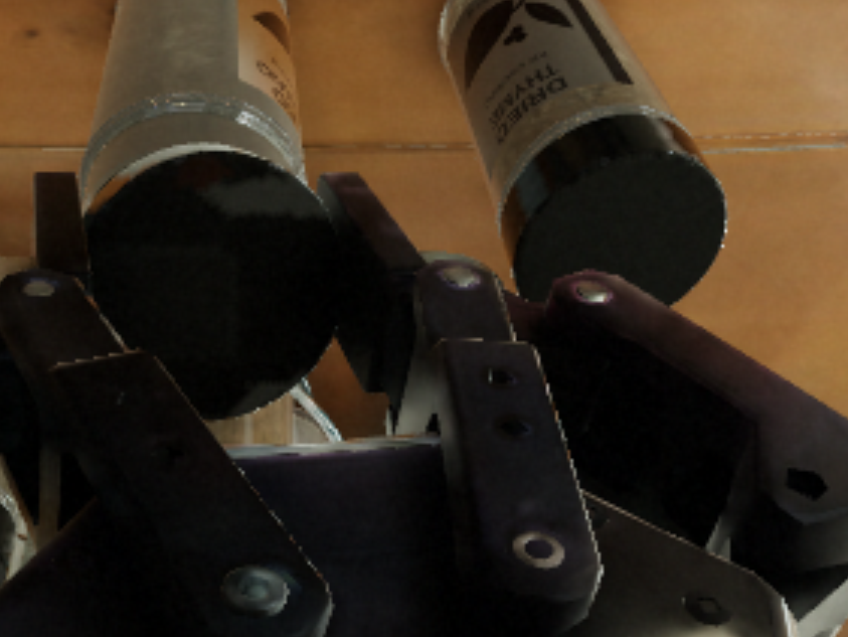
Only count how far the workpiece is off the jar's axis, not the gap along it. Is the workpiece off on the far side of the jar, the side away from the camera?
No

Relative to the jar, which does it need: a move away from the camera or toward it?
away

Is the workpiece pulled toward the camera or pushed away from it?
pulled

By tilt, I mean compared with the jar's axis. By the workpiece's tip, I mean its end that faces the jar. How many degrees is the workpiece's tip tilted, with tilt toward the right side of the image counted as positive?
-11°

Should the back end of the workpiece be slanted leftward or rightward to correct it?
It should be slanted leftward.

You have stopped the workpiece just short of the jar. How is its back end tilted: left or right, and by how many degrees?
Right, 11°

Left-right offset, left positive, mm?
-2.2 mm

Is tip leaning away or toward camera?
away

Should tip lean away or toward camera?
toward

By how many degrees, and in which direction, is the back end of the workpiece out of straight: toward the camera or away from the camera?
30°, toward the camera
